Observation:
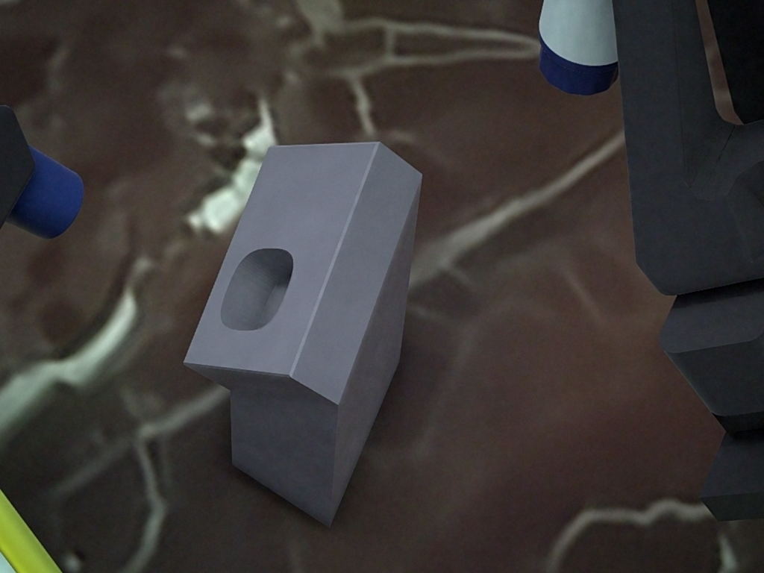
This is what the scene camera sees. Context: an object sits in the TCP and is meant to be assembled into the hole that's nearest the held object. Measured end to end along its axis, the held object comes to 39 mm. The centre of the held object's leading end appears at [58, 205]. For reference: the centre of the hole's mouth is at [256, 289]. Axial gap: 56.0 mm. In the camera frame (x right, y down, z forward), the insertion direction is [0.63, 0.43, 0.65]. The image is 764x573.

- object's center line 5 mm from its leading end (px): [40, 196]
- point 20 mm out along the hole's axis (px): [196, 251]
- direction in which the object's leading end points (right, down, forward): [0.60, 0.34, 0.73]
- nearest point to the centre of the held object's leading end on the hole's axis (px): [77, 177]
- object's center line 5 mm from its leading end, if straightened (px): [40, 194]
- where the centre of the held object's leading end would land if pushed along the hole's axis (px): [239, 314]
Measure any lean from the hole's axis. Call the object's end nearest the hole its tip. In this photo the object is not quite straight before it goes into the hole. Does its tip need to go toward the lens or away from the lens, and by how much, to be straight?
Toward the lens, 6.3°
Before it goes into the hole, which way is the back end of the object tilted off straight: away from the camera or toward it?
The back end is tilted 6.3° toward the camera.
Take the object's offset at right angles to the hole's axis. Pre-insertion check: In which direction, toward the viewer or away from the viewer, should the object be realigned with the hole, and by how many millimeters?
Toward the viewer, 0.6 mm
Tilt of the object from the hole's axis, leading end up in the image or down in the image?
up
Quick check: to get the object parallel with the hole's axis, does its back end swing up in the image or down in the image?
up
